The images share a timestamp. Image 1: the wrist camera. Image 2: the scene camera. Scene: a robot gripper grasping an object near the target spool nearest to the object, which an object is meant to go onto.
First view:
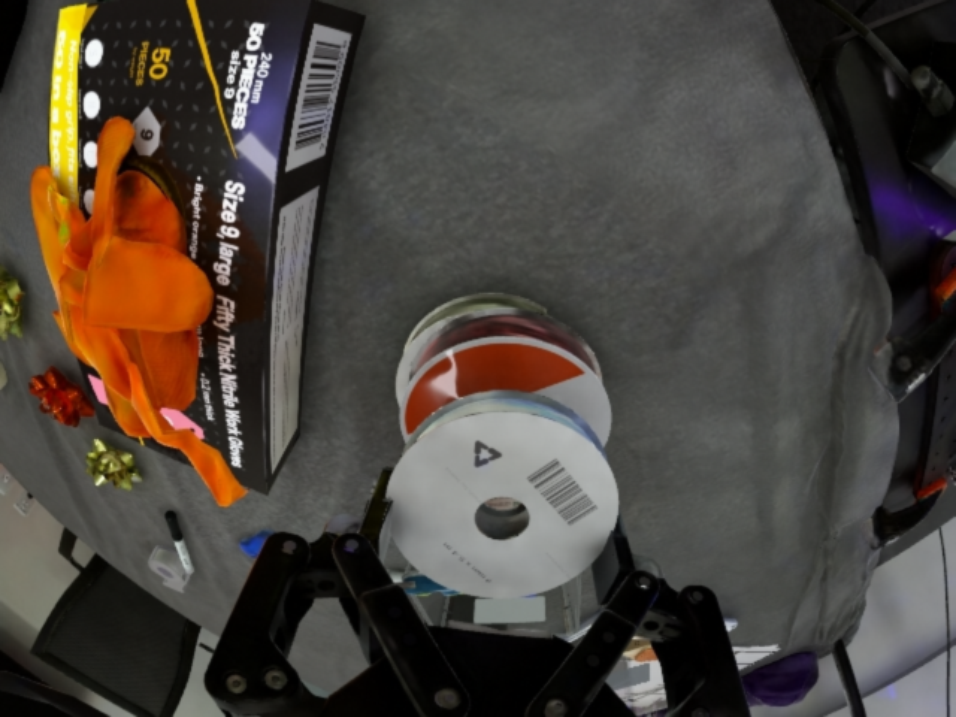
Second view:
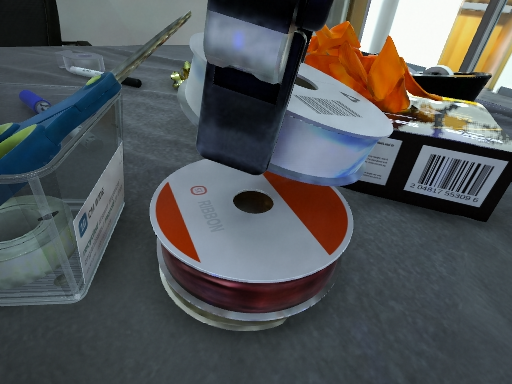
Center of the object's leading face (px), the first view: (503,489)
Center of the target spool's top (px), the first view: (505,430)
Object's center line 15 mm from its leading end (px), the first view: (503,511)
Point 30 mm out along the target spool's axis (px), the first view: (504,479)
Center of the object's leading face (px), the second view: (275,123)
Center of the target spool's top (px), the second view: (253,200)
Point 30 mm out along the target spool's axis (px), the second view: (258,145)
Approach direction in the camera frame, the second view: [-0.08, 0.82, 0.57]
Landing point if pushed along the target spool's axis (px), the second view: (266,200)
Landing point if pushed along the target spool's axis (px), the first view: (504,420)
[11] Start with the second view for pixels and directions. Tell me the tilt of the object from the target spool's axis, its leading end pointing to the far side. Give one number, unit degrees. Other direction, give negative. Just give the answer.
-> 0
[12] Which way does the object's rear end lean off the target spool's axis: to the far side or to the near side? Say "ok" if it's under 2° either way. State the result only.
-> ok
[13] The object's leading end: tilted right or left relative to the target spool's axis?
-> Left
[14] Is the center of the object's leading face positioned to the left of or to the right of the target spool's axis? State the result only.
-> Right
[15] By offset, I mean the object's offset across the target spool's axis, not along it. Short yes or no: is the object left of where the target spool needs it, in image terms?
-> No
